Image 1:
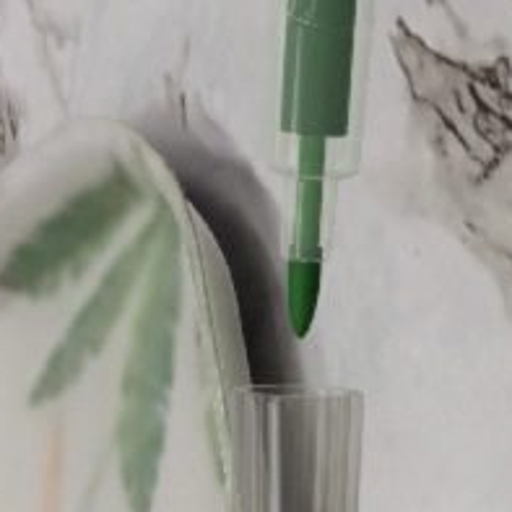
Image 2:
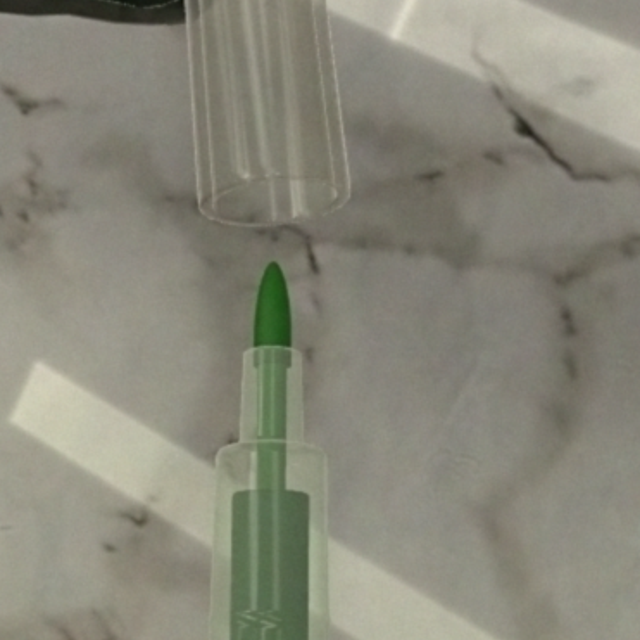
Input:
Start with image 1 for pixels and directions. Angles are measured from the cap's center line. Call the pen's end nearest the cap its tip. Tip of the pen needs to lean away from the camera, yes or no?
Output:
No
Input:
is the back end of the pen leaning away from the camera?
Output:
no
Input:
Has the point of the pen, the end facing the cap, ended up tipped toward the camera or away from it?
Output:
Away from it
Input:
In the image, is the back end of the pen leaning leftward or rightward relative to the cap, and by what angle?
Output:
Rightward, 2°
